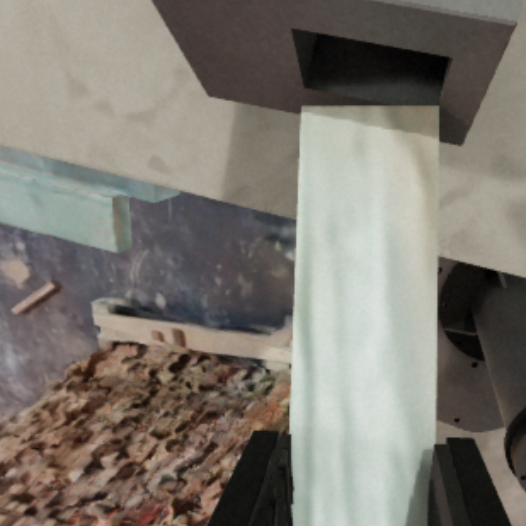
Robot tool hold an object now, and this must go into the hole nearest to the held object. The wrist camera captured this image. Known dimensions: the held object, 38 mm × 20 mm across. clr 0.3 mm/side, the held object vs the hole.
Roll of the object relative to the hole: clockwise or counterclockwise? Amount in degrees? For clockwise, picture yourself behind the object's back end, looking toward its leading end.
0°
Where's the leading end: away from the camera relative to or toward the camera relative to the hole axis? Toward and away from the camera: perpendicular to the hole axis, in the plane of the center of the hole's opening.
away
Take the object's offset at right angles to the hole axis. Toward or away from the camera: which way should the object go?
Toward the camera
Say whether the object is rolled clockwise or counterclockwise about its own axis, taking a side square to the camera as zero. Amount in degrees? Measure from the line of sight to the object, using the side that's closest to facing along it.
0°
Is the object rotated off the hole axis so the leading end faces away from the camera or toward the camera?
away
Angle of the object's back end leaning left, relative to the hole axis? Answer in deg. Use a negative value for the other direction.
-11
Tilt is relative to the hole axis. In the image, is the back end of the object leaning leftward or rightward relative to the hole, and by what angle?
Rightward, 11°
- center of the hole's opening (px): (370, 74)
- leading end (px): (369, 128)
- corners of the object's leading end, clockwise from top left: (301, 105), (439, 105), (427, 148), (310, 148)
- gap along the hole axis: 4.5 mm
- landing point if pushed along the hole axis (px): (372, 114)
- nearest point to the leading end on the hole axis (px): (366, 91)
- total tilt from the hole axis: 12°
